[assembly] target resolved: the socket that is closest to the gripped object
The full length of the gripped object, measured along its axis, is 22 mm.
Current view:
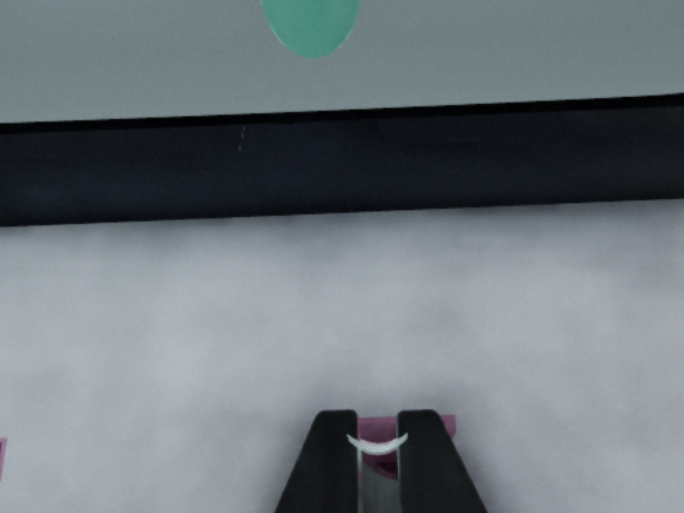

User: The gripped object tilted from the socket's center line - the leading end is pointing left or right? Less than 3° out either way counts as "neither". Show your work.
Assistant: Leading end at (379, 444)
20 mm back along its center line: (377, 446)
If it were straight, that would be at (375, 358)
The difference has a component of 0.1 px right
At about 10.62 px/mm, that's 0.1 / 10.62 = 0.0 mm
Its rear end leans asin(0.0 / 20) = 0° that way
So: neither
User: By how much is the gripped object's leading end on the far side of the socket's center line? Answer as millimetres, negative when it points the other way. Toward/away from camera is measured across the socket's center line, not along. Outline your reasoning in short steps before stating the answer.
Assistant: Leading end at (379, 444), socket at (400, 448)
Gap along the axis ≈ 1.1 mm
Pushed straight in, it lands at (379, 448)
Its miss has a component of 0.7 px away from the camera
Scale that way ≈ 8.18 px/mm
Offset = 0.7 / 8.18 = 0.1 mm
So: +0.1
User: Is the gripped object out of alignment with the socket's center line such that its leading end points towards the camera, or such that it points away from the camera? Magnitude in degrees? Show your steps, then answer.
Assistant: Leading end at (379, 444)
20 mm back along its center line: (377, 446)
If it were straight, that would be at (375, 358)
The difference has a component of 79.3 px towards the camera
At about 9.53 px/mm, that's 79.3 / 9.53 = 8.3 mm
Its rear end leans asin(8.3 / 20) = 25° that way, so its leading end points away from the camera
So: Away, 25°
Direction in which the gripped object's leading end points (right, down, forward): [0.06, 0.10, 0.99]
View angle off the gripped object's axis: 1°
